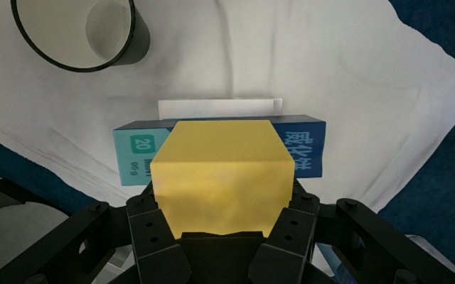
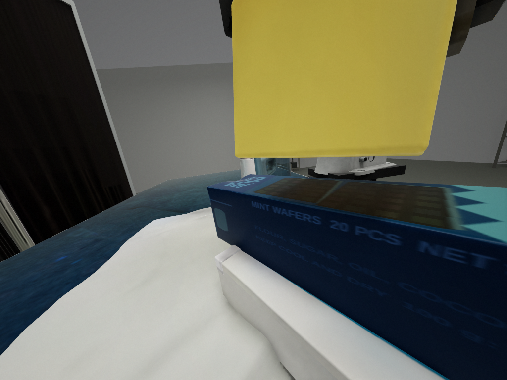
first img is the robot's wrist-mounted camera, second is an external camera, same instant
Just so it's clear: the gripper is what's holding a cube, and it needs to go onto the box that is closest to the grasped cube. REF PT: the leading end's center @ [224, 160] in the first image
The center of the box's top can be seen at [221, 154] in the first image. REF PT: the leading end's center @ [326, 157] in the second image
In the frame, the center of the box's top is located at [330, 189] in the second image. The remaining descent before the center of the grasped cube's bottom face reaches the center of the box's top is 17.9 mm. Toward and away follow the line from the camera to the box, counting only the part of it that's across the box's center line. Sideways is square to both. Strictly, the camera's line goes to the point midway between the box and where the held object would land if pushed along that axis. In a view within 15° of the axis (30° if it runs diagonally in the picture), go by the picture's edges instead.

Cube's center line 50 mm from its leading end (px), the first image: [223, 197]
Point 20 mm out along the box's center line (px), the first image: [221, 162]
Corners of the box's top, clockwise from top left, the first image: [111, 129], [327, 121], [322, 178], [120, 186]
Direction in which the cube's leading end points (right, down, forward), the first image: [-0.01, -0.37, 0.93]
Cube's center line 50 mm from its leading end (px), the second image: [335, 48]
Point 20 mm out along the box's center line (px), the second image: [331, 152]
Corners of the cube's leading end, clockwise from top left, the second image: [234, 158], [427, 152], [423, 155], [301, 158]
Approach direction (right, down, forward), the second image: [0.12, 0.96, 0.27]
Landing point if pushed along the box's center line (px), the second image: [326, 189]
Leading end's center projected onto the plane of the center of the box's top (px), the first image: [223, 154]

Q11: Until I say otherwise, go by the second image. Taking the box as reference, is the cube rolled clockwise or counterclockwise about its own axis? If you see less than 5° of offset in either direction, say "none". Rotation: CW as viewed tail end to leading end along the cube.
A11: none

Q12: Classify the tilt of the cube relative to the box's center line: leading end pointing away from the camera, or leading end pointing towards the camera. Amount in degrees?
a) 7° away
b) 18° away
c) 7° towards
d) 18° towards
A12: c

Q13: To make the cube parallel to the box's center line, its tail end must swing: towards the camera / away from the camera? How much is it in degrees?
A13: Towards, 7°

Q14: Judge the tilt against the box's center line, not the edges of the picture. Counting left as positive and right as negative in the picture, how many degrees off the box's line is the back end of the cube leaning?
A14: -4°

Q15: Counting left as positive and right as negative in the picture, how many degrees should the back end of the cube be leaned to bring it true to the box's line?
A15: 4°

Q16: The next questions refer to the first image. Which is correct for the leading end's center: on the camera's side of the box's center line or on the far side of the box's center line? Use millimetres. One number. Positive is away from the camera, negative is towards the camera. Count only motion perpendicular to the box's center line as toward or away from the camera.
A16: 0
